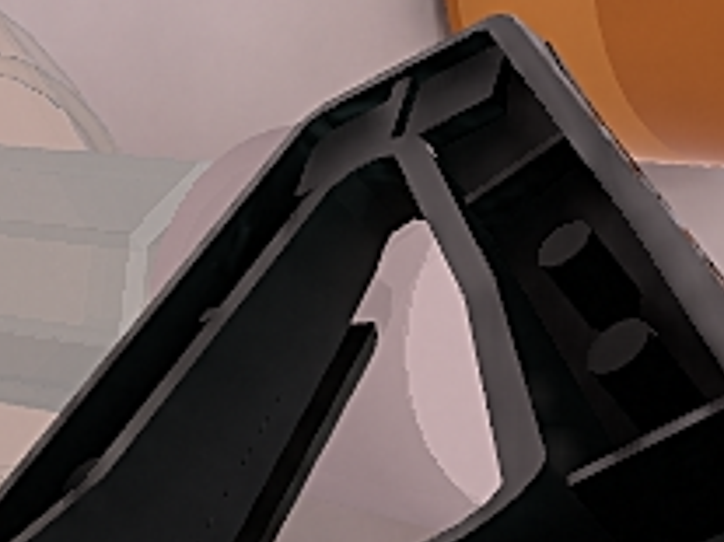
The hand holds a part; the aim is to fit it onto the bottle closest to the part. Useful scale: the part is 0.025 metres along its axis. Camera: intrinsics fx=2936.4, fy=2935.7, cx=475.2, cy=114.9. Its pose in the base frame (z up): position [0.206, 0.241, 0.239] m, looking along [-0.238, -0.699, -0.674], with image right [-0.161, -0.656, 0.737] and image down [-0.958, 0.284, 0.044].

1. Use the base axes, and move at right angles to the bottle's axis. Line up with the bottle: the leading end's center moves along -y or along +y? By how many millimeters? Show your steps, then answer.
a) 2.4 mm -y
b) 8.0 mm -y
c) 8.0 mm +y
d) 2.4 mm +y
Move down in the image ≈ 0.2 mm, along [-0.91, 0.41, 0.00]
Move farther from the camera ≈ -2.5 mm, along [-0.41, -0.91, 0.00]
y: 0.2 × 0.41 + -2.5 × -0.91 = 2.4 mm
Answer: d
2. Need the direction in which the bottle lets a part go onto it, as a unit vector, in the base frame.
[0.00, 0.00, -1.00]
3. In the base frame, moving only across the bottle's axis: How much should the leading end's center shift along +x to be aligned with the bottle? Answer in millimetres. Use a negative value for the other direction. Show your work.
Move down in the image ≈ 0.2 mm, along [-0.91, 0.41, 0.00]
Move farther from the camera ≈ -2.5 mm, along [-0.41, -0.91, 0.00]
x: 0.2 × -0.91 + -2.5 × -0.41 = 0.8 mm
Answer: 0.8
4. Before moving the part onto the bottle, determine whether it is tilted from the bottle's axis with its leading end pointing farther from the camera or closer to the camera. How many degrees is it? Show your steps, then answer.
If it were straight, the part would be seen about 45° from end-on
It's seen about 34° from end-on
Its tail end leans 45 - 34 = 11° closer to the camera, so its leading end points farther from the camera
Answer: Farther, 11°
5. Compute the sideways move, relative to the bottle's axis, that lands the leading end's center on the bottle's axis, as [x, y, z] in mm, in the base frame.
[0.9, 2.3, 0.0]
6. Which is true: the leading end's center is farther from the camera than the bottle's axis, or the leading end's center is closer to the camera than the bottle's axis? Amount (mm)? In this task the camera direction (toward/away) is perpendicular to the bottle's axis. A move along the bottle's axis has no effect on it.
Farther, 2.5 mm
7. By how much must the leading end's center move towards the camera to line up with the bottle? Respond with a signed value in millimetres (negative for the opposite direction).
2.5
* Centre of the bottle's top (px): (225, 299)
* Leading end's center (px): (305, 306)
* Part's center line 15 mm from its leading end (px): (462, 327)
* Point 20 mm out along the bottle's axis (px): (480, 331)
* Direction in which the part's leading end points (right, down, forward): [-0.61, -0.02, 0.80]
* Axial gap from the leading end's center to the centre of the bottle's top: 4.2 mm
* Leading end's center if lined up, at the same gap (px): (274, 305)
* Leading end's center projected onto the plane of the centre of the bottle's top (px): (256, 300)
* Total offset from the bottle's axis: 2.5 mm
